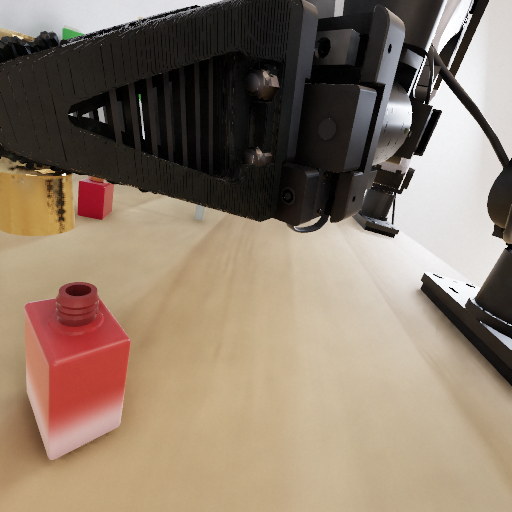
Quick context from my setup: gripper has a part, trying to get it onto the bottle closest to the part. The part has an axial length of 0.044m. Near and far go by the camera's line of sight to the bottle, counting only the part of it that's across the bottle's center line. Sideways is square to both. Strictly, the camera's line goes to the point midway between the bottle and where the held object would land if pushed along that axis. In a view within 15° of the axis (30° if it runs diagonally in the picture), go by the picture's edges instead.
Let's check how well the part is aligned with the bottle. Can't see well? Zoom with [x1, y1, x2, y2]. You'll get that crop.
[0, 140, 210, 350]
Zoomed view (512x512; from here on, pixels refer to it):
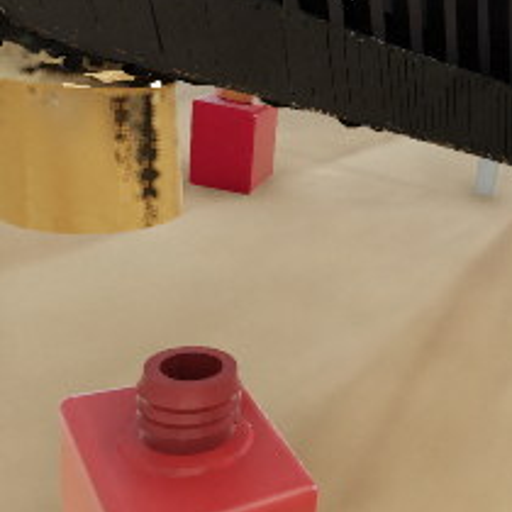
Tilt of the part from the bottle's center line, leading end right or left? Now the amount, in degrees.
Right, 4.5°
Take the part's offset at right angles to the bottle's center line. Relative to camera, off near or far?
Far
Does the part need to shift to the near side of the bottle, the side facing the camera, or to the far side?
near
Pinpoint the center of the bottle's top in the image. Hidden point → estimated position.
(192, 366)
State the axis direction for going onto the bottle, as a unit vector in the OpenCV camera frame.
[-0.25, 0.90, 0.35]
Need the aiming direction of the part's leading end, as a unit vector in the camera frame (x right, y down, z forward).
[-0.17, 0.91, 0.37]
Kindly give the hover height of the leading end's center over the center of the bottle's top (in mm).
17.8 mm
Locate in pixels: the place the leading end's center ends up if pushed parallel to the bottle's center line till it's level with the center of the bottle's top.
(95, 344)
